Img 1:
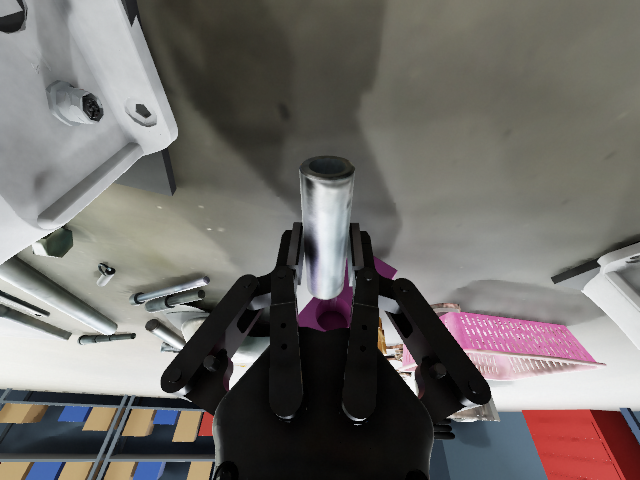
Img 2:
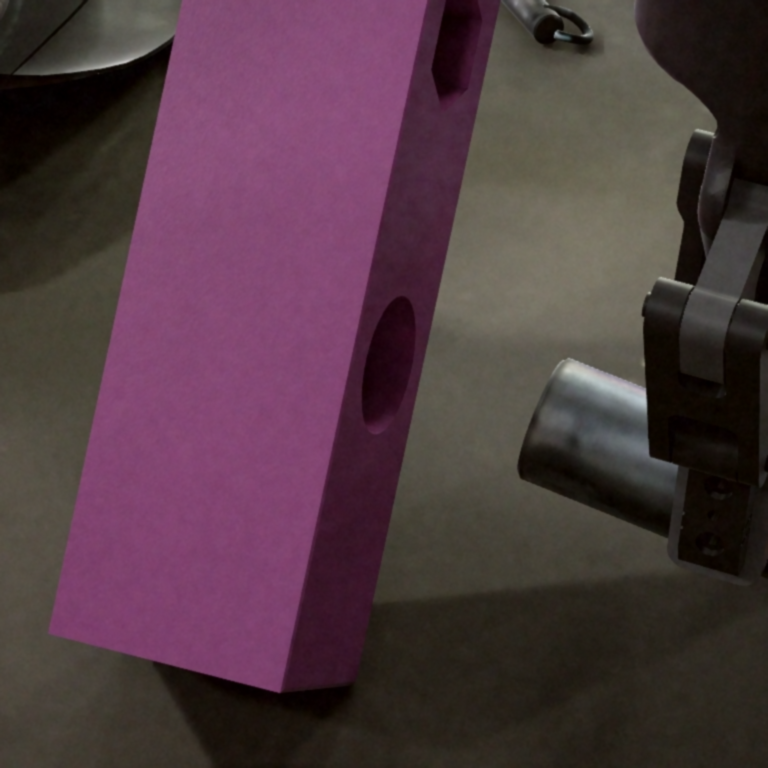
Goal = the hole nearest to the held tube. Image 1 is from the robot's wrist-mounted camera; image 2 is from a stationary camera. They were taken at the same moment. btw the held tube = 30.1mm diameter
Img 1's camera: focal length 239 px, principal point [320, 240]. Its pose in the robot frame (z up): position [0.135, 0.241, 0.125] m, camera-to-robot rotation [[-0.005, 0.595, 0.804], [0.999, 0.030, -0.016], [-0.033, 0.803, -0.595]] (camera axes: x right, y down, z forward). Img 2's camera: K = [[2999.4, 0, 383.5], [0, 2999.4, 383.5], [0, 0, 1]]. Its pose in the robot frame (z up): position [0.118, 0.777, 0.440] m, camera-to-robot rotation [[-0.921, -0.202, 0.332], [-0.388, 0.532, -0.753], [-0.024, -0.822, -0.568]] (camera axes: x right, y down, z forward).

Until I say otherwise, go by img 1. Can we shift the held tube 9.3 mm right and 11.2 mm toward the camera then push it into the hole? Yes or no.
No. Swing the held tube's rear end 12° toward the camera, pivoting on its leading end. Then make that move, and guide it straight in.

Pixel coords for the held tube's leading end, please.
[324, 284]

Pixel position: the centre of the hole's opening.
[333, 313]

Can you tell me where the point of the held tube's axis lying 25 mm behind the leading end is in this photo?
[325, 263]

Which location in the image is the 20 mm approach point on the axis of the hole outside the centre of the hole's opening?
[334, 305]

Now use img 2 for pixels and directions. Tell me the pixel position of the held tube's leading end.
[541, 416]

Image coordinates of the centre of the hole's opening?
[389, 365]

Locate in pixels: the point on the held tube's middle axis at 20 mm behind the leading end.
[620, 448]

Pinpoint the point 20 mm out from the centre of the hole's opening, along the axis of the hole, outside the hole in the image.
[469, 382]

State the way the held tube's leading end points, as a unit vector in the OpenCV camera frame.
[-0.91, -0.37, 0.19]

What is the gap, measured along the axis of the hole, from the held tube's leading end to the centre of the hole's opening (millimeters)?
34.3

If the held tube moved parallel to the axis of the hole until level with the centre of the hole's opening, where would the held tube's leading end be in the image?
[404, 387]

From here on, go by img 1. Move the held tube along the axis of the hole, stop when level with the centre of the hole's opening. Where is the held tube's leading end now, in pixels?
[324, 301]

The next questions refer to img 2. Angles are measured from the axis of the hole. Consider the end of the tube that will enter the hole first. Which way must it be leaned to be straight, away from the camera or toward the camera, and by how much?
Away from the camera, 8°

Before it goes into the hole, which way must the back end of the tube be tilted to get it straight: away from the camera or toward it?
The back end must be tilted 8° toward the camera.

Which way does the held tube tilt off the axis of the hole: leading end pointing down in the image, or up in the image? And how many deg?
10° up

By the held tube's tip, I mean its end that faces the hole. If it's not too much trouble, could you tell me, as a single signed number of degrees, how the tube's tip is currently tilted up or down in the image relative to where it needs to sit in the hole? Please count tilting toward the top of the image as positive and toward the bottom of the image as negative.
+10°
